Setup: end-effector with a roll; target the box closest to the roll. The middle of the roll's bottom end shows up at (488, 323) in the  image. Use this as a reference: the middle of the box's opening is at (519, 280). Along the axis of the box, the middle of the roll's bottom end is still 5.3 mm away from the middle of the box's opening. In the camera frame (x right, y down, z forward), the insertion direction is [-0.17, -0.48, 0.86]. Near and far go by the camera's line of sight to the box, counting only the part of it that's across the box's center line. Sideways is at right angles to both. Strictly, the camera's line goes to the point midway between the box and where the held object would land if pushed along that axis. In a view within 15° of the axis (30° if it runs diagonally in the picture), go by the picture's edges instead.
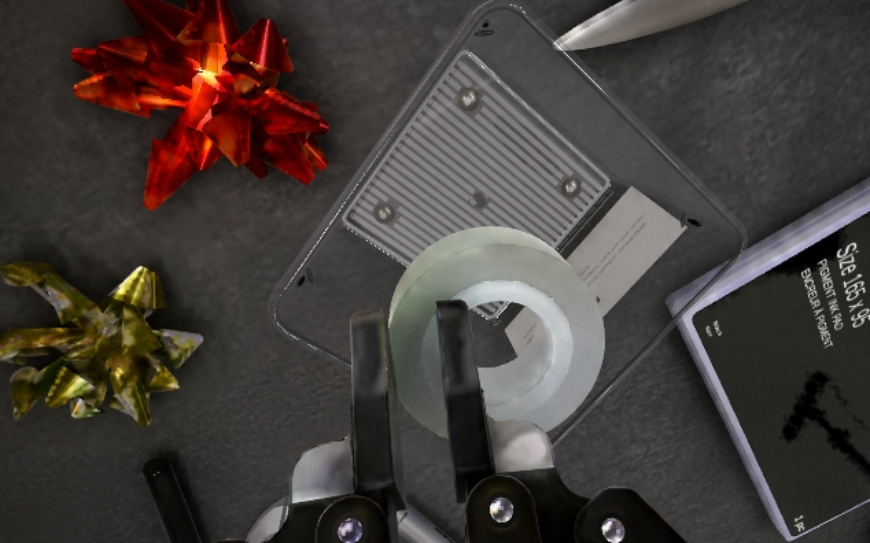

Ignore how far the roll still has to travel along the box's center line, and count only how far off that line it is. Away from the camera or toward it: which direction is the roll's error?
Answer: Away from the camera.

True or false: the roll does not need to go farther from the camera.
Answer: True

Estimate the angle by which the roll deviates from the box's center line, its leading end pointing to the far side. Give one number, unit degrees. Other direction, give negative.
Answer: 7

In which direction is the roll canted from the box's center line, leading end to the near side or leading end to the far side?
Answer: Far side
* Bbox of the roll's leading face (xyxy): [389, 225, 582, 409]
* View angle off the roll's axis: 23 degrees
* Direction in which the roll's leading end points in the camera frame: [-0.13, -0.38, 0.92]
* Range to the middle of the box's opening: 15.4 cm
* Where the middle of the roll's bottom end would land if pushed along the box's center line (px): (485, 314)
